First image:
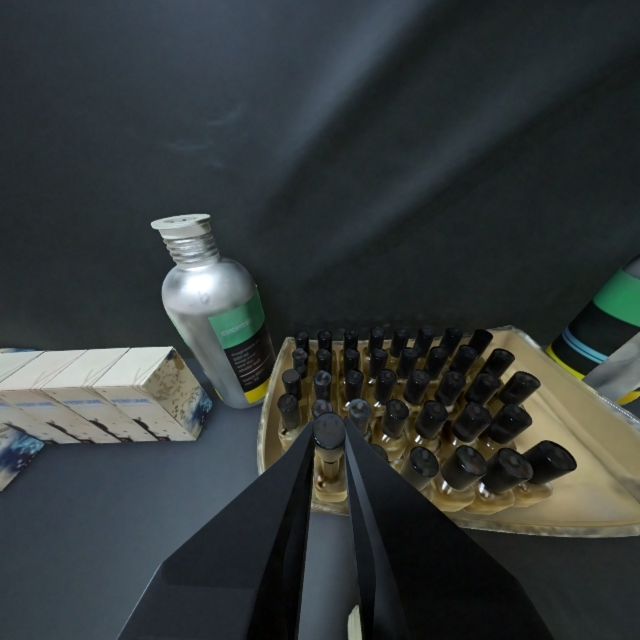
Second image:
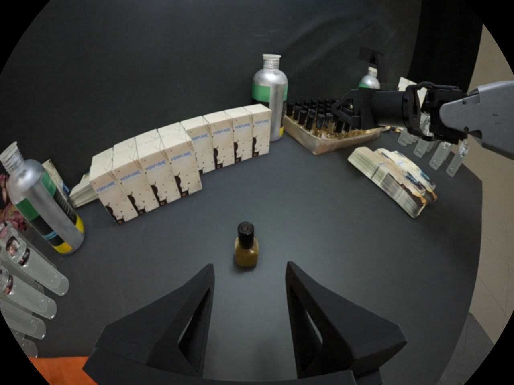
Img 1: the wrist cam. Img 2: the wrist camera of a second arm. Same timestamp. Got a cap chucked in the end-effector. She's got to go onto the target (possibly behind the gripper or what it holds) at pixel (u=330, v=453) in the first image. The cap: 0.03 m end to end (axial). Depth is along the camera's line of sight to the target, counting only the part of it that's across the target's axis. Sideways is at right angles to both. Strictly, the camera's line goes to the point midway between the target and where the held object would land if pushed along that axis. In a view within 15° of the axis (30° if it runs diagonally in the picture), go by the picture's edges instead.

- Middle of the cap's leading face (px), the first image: [329, 445]
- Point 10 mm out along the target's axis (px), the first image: [329, 446]
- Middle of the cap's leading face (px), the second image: [334, 114]
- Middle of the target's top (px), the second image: [332, 121]
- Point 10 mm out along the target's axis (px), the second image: [333, 117]
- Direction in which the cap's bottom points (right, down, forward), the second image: [-0.10, 0.60, 0.79]
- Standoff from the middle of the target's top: 18.9 mm
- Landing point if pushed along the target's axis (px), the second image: [332, 122]
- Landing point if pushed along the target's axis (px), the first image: [330, 458]

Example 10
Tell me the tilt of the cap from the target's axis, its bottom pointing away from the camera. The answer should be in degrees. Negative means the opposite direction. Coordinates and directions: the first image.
+8.3

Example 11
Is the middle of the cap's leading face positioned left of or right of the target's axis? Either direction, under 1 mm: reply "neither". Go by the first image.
neither

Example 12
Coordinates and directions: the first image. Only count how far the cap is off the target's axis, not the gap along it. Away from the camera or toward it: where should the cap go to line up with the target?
Away from it

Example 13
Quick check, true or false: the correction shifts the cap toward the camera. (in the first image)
False
